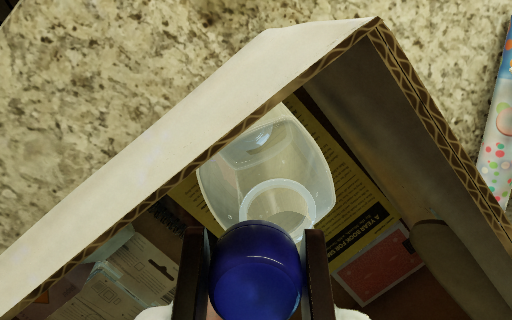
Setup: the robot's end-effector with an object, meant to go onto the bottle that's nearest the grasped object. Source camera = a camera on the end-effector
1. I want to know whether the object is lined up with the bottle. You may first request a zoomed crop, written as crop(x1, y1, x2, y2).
crop(140, 80, 380, 320)
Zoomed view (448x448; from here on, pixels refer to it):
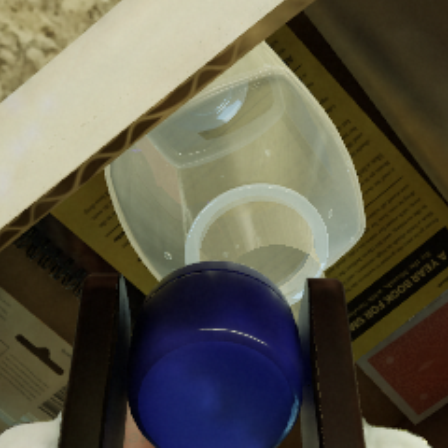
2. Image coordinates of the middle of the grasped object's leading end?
(216, 326)
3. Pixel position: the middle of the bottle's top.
(271, 295)
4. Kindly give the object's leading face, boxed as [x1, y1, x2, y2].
[138, 257, 293, 389]
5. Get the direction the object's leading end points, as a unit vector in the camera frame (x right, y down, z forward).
[0.01, -0.35, 0.94]
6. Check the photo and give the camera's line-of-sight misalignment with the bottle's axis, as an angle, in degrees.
33°
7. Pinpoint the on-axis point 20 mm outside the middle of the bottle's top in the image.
(292, 356)
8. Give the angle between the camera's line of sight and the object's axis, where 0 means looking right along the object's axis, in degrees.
35°
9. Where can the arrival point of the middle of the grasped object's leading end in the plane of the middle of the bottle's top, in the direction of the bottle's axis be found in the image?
(212, 309)
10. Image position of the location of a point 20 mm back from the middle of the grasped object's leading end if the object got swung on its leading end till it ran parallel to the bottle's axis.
(228, 395)
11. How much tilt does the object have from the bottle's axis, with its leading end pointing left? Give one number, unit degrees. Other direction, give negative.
-6
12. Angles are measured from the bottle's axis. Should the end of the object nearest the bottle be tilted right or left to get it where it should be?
left
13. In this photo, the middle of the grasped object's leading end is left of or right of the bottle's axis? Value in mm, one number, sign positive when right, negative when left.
-12
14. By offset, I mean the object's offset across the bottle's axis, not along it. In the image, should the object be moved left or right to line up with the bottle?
Right
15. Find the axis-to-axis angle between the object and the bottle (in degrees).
6°
